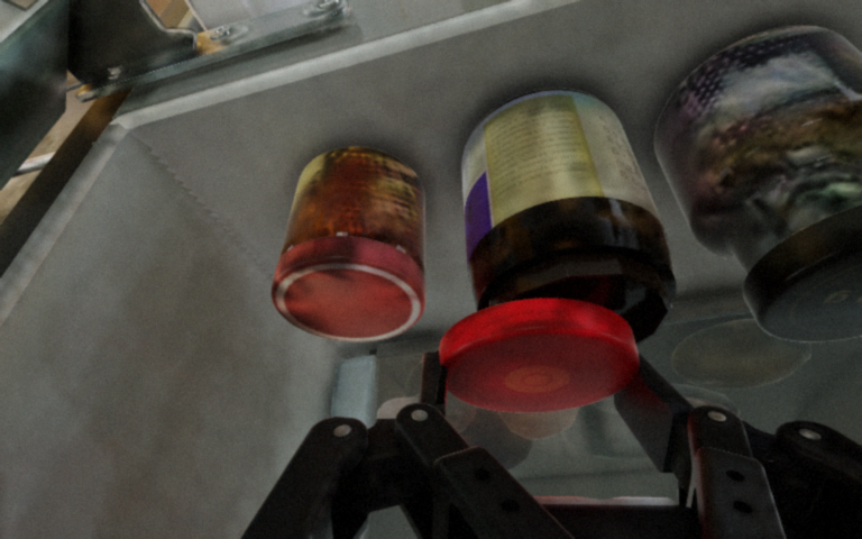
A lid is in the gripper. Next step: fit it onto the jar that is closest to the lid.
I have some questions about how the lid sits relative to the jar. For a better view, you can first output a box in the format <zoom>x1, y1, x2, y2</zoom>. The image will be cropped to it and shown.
<zoom>310, 110, 730, 530</zoom>
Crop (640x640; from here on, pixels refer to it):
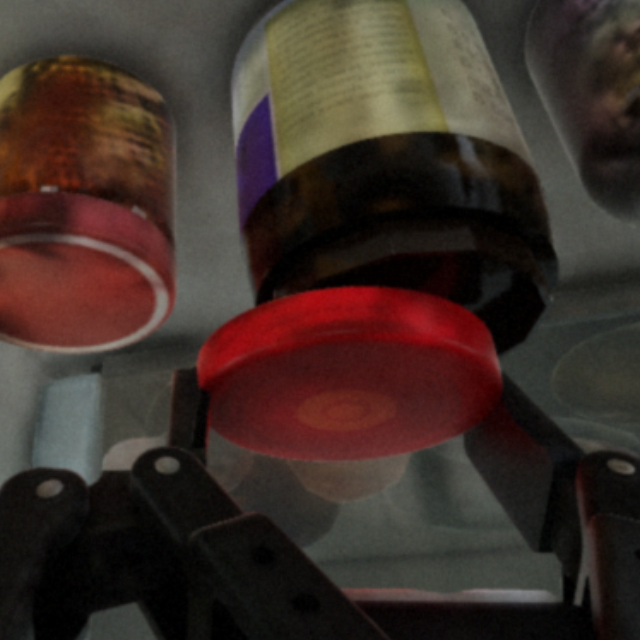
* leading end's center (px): (340, 364)
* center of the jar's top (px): (407, 329)
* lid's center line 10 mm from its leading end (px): (345, 406)
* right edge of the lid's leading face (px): (492, 346)
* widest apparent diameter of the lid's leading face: 296 px
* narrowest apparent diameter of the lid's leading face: 136 px
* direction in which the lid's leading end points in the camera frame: [0.02, -0.80, 0.60]
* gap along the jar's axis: 2.6 mm
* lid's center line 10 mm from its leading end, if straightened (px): (346, 406)
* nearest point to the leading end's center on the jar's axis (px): (409, 340)

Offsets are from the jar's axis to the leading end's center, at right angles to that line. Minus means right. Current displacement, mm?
15.4 mm

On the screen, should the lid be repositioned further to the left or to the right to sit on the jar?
It should be repositioned further to the right.

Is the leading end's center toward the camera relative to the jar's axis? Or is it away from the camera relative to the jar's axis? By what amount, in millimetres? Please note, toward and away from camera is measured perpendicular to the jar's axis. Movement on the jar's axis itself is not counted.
away, 6.7 mm

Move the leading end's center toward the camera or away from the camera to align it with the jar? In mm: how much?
toward, 6.7 mm
